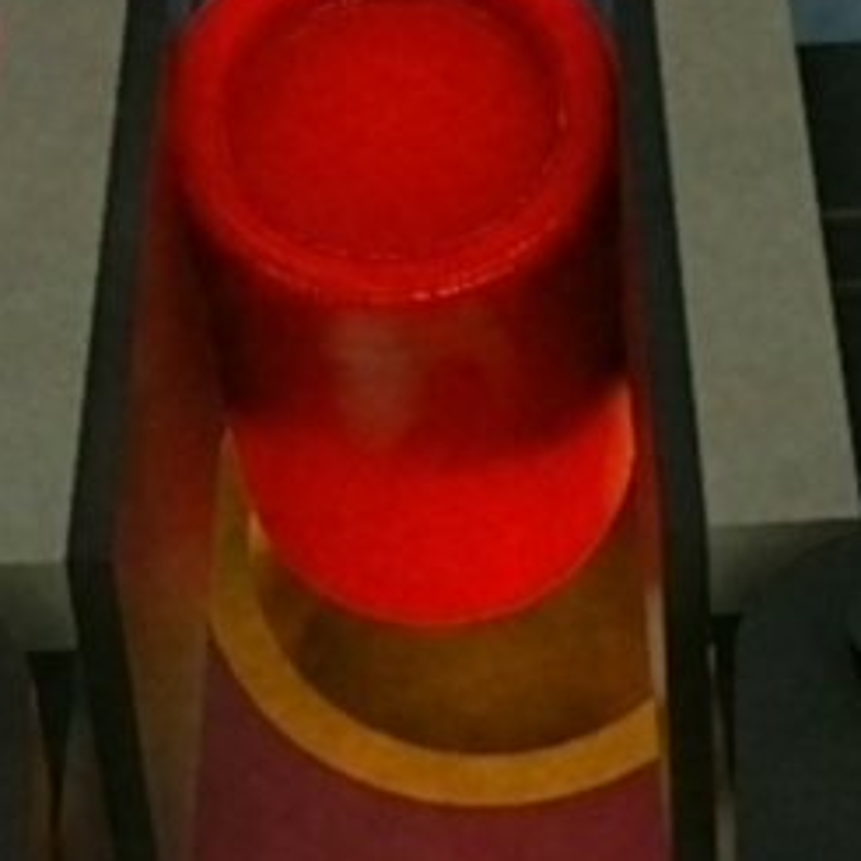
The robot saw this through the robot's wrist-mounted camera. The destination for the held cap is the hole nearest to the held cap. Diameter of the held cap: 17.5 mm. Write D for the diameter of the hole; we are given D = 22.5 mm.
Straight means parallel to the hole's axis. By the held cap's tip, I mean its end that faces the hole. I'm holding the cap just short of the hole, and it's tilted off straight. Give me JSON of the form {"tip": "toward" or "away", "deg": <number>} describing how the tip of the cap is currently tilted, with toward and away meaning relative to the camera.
{"tip": "away", "deg": 2}

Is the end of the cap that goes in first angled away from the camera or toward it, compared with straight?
away

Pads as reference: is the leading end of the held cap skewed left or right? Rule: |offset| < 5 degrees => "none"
none

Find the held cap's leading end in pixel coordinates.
x=437, y=446

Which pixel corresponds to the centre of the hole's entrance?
x=492, y=529

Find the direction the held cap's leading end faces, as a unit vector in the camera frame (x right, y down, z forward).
[0.04, 0.48, 0.88]

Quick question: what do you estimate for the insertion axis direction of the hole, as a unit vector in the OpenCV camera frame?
[0.05, 0.51, 0.86]

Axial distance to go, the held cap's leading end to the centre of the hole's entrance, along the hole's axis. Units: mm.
9.0 mm

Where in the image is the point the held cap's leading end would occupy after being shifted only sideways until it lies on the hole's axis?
x=480, y=438

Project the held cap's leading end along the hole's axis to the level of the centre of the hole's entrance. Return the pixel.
x=451, y=536

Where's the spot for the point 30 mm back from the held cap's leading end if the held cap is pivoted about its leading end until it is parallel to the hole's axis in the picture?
x=381, y=85
